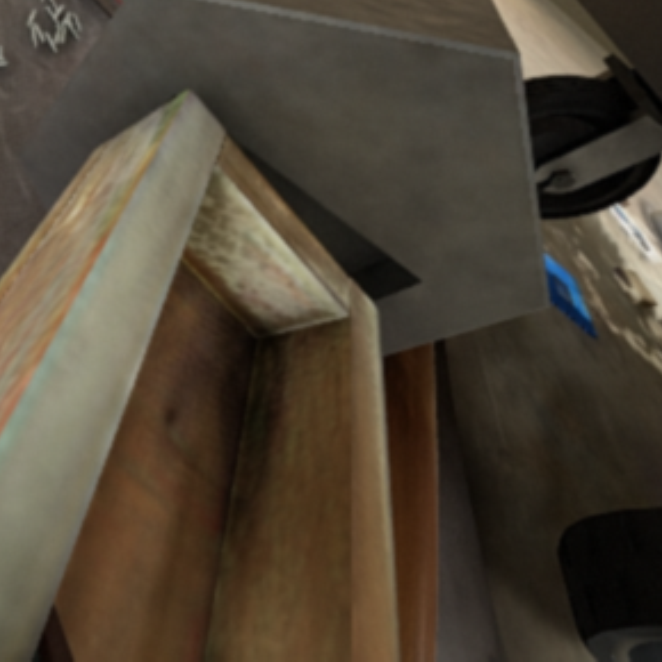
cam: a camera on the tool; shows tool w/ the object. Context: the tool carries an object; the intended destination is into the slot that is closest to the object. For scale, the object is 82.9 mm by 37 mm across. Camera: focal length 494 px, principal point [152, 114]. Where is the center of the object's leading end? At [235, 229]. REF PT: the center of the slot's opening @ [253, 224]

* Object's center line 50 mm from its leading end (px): [189, 406]
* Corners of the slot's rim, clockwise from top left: [175, 93], [423, 282], [314, 324], [100, 172]
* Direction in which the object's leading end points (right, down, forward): [0.32, -0.51, 0.80]
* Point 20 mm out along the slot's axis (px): [241, 281]
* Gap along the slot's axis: 7.2 mm
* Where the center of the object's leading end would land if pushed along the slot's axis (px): [240, 210]

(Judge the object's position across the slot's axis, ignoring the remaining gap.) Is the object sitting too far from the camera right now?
No

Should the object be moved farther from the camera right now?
Yes

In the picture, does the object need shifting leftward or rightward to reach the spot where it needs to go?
It needs shifting rightward.

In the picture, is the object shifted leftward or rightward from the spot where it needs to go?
It's shifted leftward.

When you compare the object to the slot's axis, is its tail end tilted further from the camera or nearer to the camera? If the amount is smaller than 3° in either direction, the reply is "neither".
Nearer

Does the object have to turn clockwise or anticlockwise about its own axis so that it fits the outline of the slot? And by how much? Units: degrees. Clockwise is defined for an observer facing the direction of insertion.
Anticlockwise, 12°

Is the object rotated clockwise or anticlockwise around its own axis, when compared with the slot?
Clockwise
